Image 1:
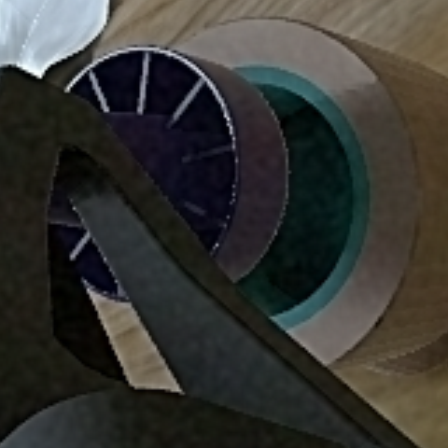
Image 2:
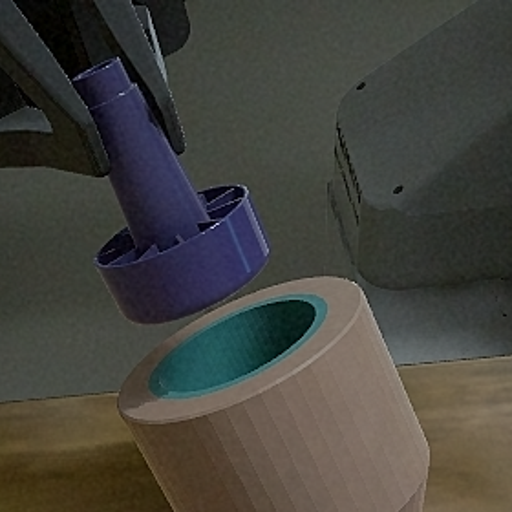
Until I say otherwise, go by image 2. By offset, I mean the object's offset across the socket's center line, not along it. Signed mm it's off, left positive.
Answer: 2 mm
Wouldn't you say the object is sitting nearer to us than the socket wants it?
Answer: Yes
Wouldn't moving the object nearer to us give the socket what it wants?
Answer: No
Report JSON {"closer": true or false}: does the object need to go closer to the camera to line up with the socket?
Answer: {"closer": false}
